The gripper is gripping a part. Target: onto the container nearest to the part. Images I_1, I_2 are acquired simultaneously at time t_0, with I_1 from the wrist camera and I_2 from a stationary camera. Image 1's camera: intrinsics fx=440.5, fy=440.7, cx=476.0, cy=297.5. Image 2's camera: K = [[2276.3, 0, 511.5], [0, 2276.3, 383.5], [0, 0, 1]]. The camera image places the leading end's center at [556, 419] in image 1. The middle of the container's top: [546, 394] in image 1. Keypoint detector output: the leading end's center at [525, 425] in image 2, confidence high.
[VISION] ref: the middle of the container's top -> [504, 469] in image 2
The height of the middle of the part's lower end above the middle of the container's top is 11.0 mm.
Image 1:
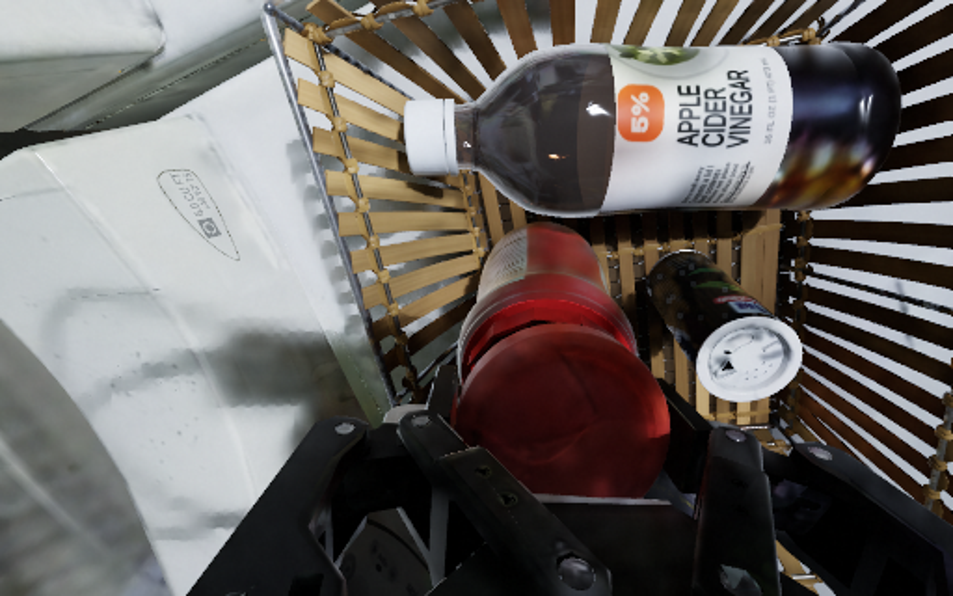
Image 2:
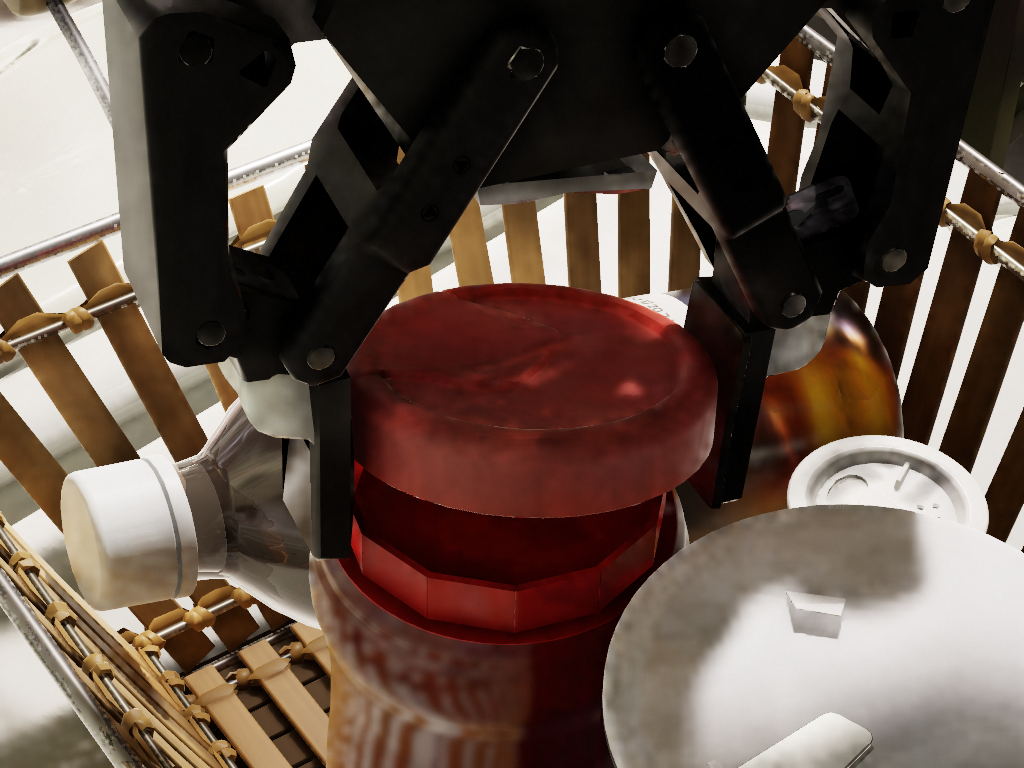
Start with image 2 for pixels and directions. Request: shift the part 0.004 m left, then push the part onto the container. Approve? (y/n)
No. Swing the part's tail end 15 deg closer to the camera, pivoting on its leading end. Then make that move, and slide it straight on.
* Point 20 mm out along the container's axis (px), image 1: [548, 433]
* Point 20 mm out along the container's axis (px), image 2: [506, 385]
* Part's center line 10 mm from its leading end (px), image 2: [527, 373]
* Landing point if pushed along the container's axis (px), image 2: [524, 470]
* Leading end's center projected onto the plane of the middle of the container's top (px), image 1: [555, 399]
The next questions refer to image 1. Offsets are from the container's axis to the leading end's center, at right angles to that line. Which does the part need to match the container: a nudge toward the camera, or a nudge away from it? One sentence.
It needs a nudge toward the camera.
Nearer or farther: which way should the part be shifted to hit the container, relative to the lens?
Nearer
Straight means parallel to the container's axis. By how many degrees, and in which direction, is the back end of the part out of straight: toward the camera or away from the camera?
13°, toward the camera
